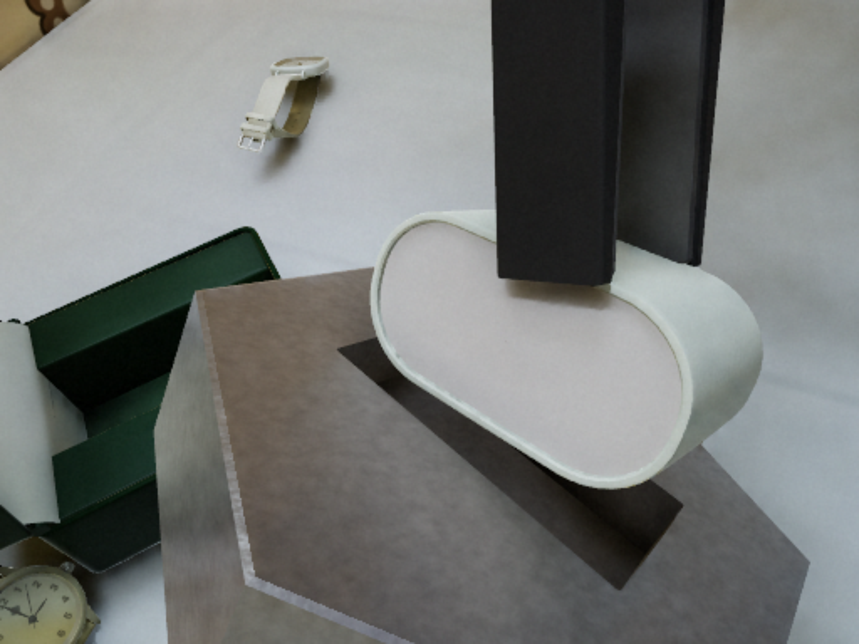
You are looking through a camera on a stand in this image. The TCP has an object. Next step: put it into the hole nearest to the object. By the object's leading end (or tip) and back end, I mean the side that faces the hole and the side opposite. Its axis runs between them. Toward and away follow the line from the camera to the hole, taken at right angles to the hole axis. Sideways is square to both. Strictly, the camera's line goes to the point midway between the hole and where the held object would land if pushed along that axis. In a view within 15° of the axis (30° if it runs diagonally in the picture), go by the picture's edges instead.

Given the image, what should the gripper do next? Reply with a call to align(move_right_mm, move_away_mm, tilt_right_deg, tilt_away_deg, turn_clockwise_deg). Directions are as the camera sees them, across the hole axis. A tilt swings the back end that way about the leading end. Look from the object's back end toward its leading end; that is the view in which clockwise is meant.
align(-1.3, -4.6, 11, -2, -5)
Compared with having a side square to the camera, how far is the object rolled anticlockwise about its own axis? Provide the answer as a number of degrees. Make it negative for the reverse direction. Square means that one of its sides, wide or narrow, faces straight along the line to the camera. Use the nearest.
-25
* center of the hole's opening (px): [512, 428]
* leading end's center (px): [532, 405]
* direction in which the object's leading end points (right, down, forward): [-0.24, 0.91, 0.35]
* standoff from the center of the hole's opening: 5.3 mm
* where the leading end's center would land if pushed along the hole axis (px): [521, 422]
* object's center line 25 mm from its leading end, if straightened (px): [585, 315]
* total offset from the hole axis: 4.7 mm
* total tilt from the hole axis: 11°
